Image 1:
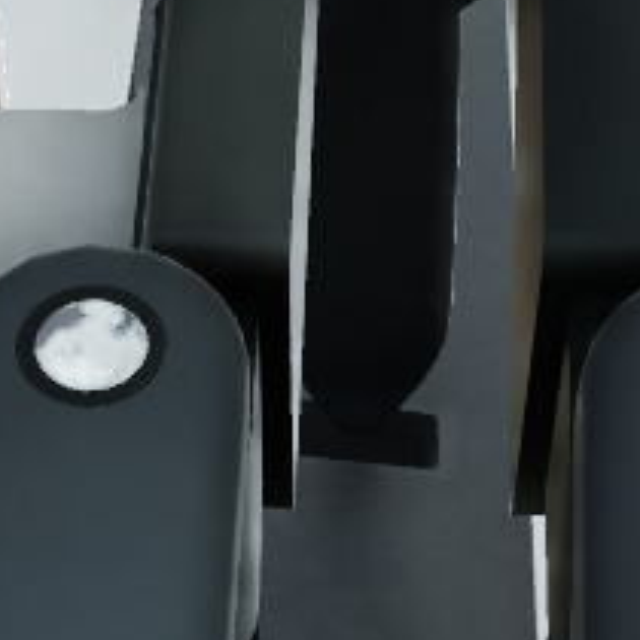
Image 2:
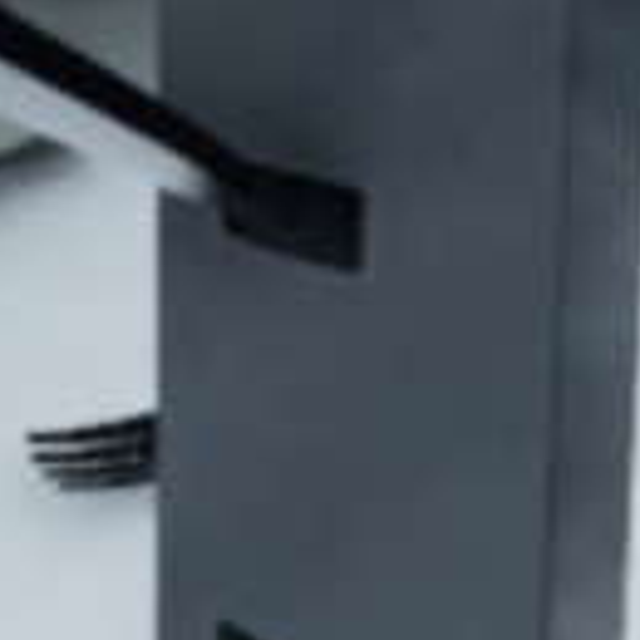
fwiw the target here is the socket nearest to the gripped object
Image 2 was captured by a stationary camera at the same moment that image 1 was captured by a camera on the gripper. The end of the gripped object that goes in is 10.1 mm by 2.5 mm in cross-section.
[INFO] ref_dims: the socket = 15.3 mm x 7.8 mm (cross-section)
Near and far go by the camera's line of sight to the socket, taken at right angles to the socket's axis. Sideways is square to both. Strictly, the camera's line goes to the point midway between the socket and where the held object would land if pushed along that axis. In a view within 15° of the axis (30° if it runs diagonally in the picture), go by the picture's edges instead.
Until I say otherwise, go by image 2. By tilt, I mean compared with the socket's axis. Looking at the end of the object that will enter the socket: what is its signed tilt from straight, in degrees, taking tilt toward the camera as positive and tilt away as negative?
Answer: -23°

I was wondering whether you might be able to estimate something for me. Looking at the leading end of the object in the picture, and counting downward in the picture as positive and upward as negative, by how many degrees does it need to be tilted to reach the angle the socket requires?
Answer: -22°

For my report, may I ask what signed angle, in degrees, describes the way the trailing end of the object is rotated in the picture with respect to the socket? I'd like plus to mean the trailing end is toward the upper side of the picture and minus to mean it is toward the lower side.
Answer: +22°

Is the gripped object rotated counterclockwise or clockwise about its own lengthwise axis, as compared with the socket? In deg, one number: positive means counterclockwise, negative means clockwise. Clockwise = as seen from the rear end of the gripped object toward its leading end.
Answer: 3
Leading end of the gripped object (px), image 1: (356, 421)
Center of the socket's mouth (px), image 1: (355, 432)
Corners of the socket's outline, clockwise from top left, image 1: (273, 395), (438, 412), (438, 470), (270, 452)
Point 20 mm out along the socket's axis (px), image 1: (386, 264)
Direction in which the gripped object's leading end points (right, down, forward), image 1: [-0.07, 0.34, 0.94]
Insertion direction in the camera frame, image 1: [-0.16, 0.77, 0.62]
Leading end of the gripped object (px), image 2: (279, 217)
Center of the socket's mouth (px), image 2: (288, 214)
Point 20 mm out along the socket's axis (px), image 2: (124, 295)
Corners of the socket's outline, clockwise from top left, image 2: (222, 155), (364, 190), (361, 280), (221, 236)
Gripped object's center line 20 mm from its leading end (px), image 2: (157, 152)
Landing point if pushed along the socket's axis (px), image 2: (290, 211)
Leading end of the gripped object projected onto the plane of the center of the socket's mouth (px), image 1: (353, 434)

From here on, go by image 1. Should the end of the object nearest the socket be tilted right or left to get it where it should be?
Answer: left
